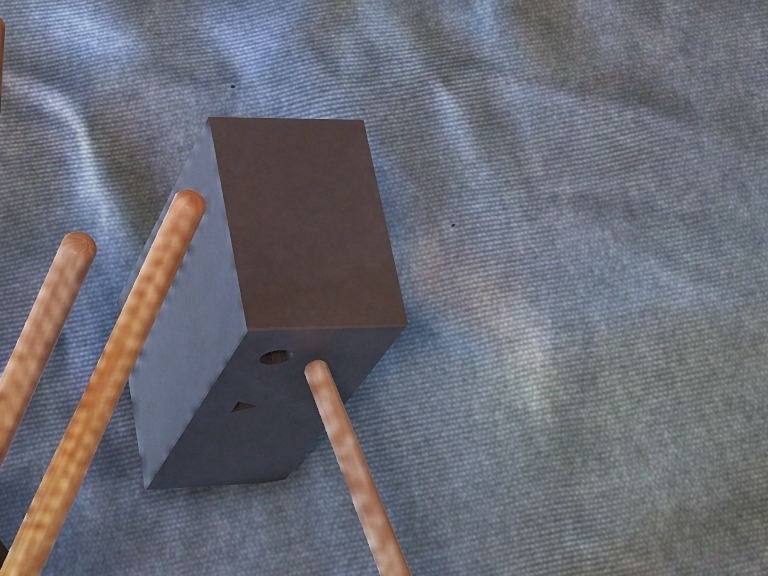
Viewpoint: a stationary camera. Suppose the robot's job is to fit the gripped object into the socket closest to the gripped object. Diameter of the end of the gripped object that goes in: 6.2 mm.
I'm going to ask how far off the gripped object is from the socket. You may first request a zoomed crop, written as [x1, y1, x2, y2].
[230, 300, 410, 480]
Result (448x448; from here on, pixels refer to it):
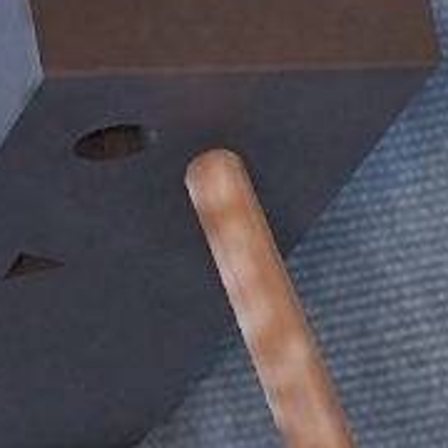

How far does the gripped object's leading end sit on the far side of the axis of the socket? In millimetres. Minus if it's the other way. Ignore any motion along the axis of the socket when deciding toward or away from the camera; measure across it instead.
2.5

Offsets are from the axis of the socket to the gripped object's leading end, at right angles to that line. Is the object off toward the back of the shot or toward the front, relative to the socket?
Toward the back

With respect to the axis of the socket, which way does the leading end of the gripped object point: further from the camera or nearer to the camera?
further

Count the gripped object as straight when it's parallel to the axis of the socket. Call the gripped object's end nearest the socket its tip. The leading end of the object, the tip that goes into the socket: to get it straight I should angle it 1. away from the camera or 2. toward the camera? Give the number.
2

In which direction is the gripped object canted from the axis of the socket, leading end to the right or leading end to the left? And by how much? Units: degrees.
left, 9 degrees

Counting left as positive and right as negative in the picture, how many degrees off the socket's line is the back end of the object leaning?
-9°

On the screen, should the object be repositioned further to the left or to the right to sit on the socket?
It should be repositioned further to the left.
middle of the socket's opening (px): (114, 142)
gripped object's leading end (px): (209, 160)
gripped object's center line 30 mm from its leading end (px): (311, 422)
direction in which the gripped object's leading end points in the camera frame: [-0.33, -0.78, 0.53]
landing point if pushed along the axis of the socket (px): (205, 135)
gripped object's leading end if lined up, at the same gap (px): (118, 167)
